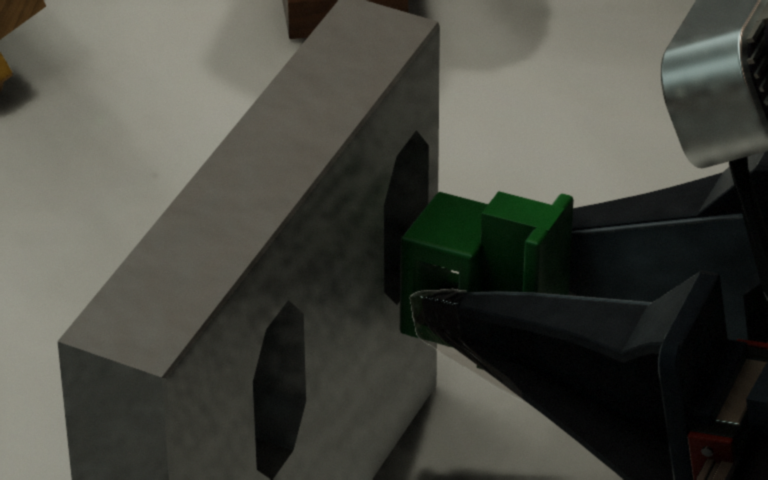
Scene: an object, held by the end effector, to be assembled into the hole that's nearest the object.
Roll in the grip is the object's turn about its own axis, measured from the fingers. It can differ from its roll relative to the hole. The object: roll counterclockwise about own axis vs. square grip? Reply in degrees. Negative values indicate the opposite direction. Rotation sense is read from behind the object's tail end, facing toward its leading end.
-7
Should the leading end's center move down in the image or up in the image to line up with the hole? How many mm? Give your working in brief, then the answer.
Leading end at [417, 261], hole at [406, 219]
Gap along the axis ≈ 4.3 mm
Pushed straight in, it lands at [400, 256]
Its miss has a component of 37.4 px down in the image
Scale that way ≈ 4.31 px/mm
Offset = 37.4 / 4.31 = 8.7 mm
Answer: 8.7 mm up
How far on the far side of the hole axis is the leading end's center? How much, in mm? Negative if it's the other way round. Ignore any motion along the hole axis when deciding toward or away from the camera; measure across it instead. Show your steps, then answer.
Leading end at [417, 261], hole at [406, 219]
Gap along the axis ≈ 4.3 mm
Pushed straight in, it lands at [400, 256]
Its miss has a component of 5.8 px away from the camera
Scale that way ≈ 1.4 px/mm
Offset = 5.8 / 1.4 = 4.1 mm
Answer: 4.1
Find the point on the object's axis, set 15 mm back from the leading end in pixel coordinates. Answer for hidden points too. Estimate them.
[476, 277]
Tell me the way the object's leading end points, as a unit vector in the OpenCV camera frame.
[-0.91, -0.24, 0.33]
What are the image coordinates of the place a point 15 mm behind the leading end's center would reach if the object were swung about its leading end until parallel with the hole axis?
[476, 280]
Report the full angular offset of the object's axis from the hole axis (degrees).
3
